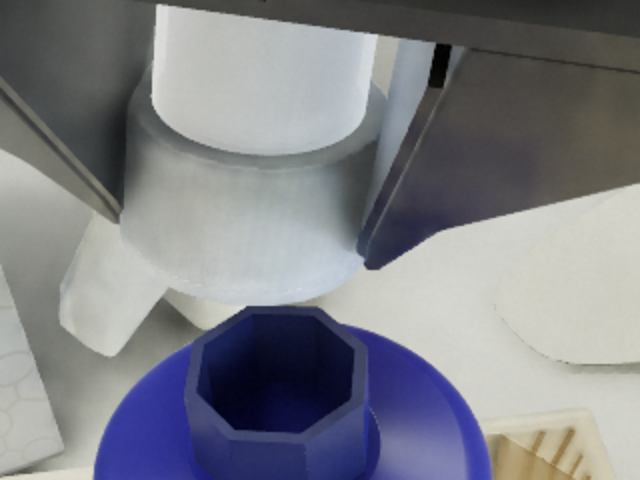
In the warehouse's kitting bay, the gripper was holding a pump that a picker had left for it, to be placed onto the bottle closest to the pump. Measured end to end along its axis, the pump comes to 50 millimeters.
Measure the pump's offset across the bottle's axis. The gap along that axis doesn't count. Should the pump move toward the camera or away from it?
toward

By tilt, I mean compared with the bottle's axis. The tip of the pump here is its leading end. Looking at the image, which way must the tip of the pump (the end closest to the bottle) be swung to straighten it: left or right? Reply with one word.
right

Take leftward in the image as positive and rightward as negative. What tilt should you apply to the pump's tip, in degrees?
-10°

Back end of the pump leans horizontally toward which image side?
Right

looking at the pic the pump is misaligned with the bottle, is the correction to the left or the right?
to the right

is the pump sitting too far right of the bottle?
no

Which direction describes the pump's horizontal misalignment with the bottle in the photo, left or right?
Left

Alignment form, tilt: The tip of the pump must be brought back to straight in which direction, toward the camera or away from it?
The tip must be brought back 9° away from the camera.

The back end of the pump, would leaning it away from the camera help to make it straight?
No
